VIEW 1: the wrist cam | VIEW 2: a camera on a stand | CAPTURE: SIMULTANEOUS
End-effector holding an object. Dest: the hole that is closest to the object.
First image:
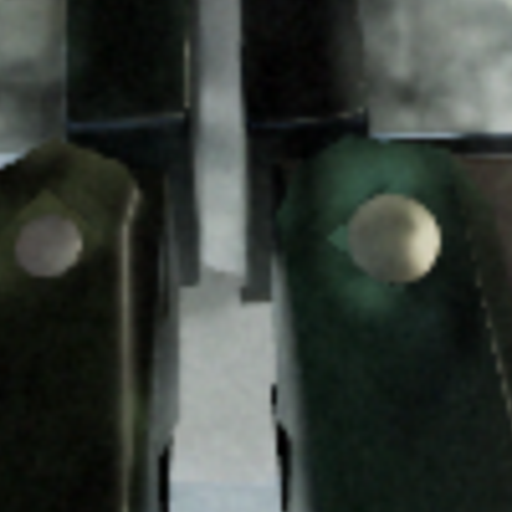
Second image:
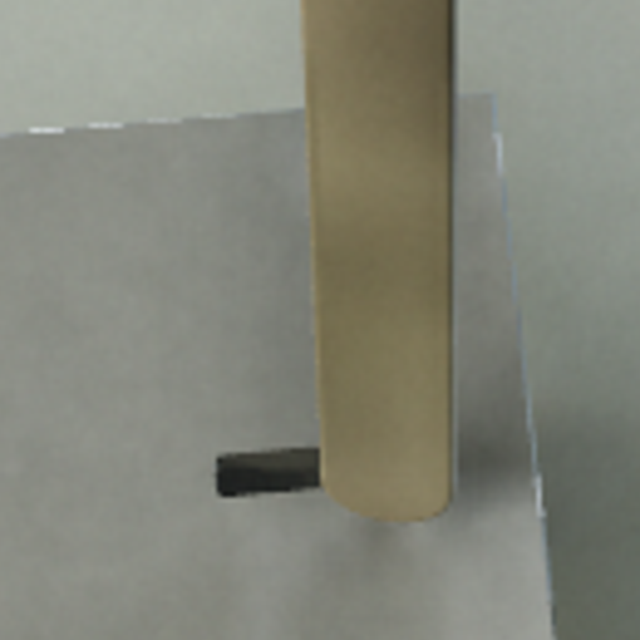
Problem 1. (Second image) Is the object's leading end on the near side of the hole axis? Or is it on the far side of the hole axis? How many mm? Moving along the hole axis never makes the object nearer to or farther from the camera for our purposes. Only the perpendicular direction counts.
Near side, 3 mm

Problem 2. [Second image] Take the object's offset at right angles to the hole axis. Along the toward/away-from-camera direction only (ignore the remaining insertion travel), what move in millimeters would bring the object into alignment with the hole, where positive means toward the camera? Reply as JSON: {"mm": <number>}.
{"mm": -3}

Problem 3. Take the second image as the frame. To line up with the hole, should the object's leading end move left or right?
Left

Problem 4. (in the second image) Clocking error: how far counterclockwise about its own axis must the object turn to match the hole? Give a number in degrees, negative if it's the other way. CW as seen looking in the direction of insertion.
15

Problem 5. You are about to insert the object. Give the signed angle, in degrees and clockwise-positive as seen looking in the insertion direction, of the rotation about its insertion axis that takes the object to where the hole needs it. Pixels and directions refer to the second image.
-15°

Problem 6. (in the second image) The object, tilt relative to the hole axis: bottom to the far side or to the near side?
Near side

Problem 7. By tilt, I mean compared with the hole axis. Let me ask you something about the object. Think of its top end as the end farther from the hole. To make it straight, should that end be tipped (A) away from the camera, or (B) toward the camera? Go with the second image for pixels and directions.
B

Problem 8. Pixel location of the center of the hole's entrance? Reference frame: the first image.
(271, 293)

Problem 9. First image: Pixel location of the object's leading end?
(230, 267)

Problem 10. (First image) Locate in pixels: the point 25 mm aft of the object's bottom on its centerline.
(226, 190)

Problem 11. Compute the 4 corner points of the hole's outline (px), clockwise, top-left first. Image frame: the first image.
(238, 285), (304, 282), (305, 301), (239, 304)

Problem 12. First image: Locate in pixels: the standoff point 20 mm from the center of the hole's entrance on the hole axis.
(272, 198)

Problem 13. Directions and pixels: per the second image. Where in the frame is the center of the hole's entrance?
(290, 470)

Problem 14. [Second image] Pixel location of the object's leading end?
(388, 512)

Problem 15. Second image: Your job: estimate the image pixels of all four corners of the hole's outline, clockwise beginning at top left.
(213, 455), (363, 441), (367, 484), (216, 498)

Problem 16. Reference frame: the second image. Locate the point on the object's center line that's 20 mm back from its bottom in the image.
(384, 283)

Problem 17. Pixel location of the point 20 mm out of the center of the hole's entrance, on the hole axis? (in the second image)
(283, 313)

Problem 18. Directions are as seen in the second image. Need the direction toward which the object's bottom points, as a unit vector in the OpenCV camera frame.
[-0.03, 0.57, 0.82]

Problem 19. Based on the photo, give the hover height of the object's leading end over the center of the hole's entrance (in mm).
1 mm

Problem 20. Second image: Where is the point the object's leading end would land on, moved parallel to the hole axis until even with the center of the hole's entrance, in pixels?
(388, 516)

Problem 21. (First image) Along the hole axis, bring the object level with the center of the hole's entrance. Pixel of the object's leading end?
(230, 269)

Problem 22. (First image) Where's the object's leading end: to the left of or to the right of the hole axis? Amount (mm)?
Left, 5 mm
